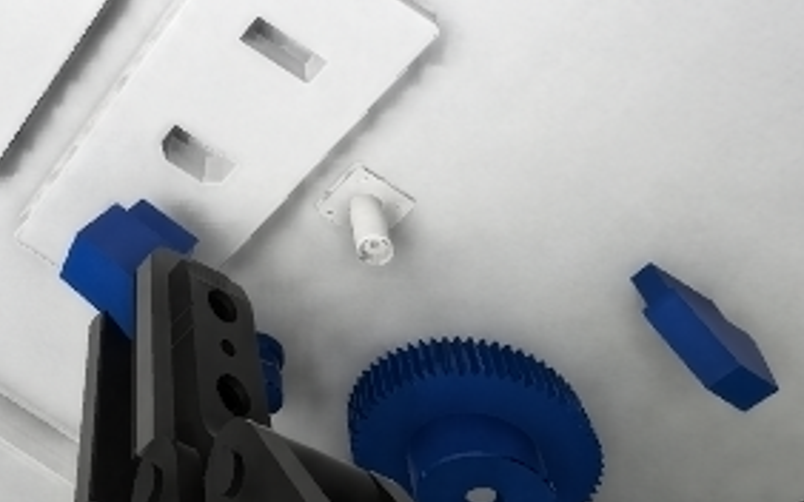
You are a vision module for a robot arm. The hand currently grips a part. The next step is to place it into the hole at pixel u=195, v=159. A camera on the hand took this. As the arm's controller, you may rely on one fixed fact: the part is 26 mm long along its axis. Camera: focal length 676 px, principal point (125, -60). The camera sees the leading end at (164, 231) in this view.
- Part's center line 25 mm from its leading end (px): (108, 283)
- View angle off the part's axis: 38°
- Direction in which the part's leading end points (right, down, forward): [0.51, -0.06, 0.86]
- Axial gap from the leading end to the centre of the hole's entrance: 13 mm
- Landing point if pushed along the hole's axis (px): (171, 194)
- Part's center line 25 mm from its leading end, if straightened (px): (148, 317)
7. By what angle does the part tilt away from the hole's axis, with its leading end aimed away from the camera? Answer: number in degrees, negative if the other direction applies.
10
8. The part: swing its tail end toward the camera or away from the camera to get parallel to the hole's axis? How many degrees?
Away, 10°
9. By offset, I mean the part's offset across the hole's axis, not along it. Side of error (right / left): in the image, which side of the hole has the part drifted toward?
Left
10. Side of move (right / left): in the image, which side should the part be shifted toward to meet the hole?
Right
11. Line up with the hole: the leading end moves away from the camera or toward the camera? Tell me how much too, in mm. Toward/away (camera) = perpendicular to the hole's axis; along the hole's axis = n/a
Toward, 12 mm
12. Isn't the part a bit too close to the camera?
No
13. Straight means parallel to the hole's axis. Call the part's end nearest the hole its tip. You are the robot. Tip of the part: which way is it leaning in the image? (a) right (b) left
a
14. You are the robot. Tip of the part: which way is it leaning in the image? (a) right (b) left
a
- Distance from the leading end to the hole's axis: 13 mm
